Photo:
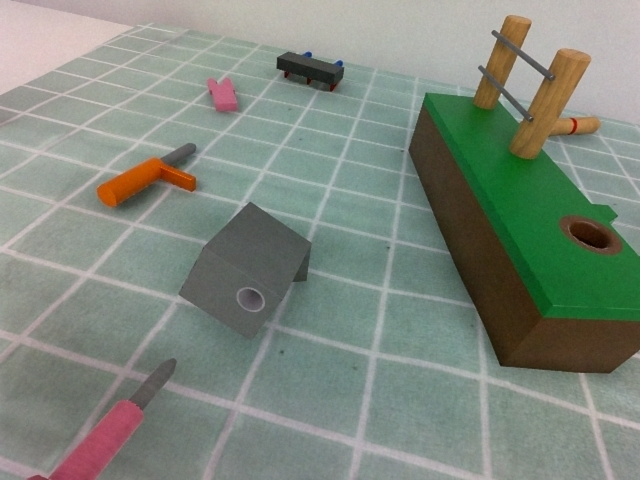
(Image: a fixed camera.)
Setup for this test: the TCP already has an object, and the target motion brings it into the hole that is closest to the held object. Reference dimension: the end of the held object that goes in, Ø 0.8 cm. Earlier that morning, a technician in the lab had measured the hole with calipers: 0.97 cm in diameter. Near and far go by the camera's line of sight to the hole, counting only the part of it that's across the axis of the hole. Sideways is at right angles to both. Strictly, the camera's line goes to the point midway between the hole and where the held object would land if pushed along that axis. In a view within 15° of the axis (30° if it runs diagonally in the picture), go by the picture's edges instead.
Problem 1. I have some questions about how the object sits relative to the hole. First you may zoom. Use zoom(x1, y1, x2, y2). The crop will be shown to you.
zoom(70, 210, 330, 470)
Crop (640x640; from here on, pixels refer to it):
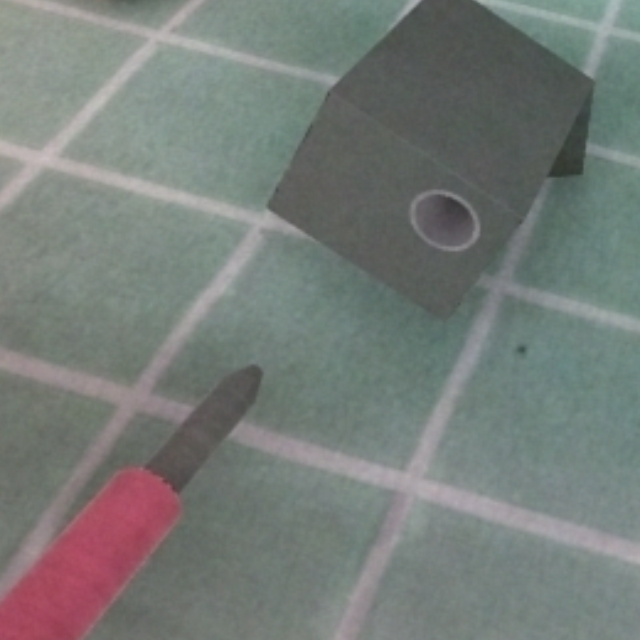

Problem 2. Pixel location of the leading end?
[256, 369]

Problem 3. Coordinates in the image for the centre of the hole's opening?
[444, 220]

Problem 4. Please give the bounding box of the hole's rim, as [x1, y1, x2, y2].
[414, 194, 474, 246]

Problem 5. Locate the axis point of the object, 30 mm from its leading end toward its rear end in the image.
[72, 584]

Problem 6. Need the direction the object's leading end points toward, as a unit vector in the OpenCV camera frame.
[0.25, -0.40, 0.88]

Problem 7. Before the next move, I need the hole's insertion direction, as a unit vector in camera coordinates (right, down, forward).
[0.21, -0.45, 0.87]

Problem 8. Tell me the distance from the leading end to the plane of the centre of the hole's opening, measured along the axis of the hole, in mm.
34.5 mm

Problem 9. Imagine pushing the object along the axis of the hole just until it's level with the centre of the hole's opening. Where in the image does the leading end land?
[378, 208]

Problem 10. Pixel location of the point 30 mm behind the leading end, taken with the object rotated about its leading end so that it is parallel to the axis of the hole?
[84, 598]

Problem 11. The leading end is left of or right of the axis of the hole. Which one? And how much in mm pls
left, 9.5 mm

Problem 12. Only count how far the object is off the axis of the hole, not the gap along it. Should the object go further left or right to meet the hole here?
right

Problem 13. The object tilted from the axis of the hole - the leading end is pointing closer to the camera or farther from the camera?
farther

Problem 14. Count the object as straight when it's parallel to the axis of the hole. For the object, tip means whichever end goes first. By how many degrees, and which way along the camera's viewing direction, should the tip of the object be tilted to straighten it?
2° toward the camera
